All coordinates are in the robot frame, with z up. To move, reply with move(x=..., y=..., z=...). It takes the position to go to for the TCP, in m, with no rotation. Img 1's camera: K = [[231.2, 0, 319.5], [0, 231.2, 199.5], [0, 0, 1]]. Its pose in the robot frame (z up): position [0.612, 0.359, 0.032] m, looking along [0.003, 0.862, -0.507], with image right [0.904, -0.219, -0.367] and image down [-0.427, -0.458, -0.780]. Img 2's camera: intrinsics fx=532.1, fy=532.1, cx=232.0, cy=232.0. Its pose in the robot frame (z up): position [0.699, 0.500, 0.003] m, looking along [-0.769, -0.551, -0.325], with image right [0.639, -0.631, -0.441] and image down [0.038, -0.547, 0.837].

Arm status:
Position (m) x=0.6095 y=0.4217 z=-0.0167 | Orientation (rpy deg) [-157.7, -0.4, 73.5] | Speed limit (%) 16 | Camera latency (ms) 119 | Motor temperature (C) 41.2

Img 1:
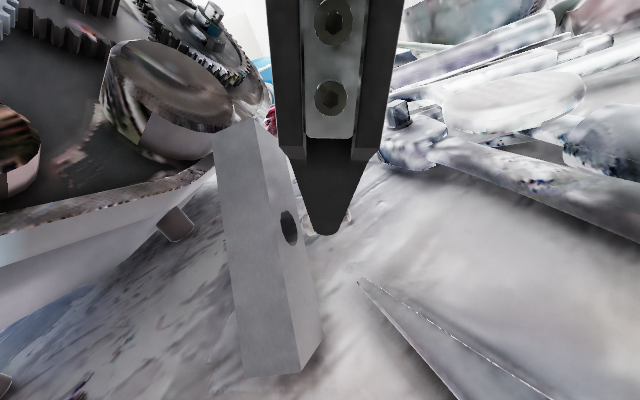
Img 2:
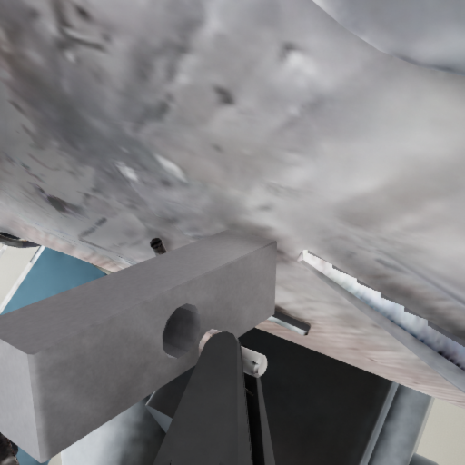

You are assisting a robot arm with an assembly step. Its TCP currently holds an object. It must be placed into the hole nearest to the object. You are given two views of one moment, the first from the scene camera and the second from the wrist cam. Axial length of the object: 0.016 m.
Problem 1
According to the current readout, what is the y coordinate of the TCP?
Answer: 0.4217
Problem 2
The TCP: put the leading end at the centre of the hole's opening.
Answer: move(x=0.6043, y=0.4251, z=-0.0170)
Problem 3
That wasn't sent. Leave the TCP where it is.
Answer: move(x=0.6095, y=0.4217, z=-0.0167)
